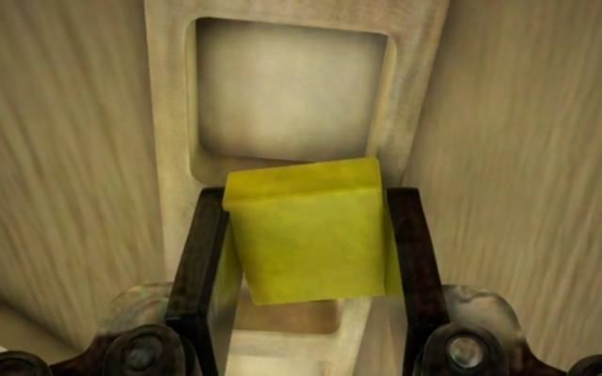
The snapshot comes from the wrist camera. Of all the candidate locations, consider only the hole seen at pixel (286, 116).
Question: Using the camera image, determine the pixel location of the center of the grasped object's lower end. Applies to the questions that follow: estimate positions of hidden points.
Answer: [312, 218]

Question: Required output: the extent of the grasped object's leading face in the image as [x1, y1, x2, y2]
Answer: [227, 153, 387, 272]

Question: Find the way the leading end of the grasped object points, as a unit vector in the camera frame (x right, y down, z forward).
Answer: [0.03, -0.63, 0.78]

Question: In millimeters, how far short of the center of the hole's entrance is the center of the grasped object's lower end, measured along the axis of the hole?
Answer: 3.5 mm

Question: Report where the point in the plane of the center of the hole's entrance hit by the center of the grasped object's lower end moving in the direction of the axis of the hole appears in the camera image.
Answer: [312, 208]

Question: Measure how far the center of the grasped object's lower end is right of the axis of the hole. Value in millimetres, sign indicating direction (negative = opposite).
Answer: 5.5

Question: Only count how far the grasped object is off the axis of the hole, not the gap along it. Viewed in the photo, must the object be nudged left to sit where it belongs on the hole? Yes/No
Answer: Yes

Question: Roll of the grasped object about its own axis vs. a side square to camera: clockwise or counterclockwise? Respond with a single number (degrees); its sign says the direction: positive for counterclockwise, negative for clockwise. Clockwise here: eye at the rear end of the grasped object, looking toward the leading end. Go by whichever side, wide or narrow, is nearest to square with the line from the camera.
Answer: 9

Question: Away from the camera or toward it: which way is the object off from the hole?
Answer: away

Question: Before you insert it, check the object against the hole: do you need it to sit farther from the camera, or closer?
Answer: Closer

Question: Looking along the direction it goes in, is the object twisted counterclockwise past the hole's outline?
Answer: Yes.

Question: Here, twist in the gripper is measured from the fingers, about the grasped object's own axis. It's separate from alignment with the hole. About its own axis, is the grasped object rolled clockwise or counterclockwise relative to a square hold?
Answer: counterclockwise
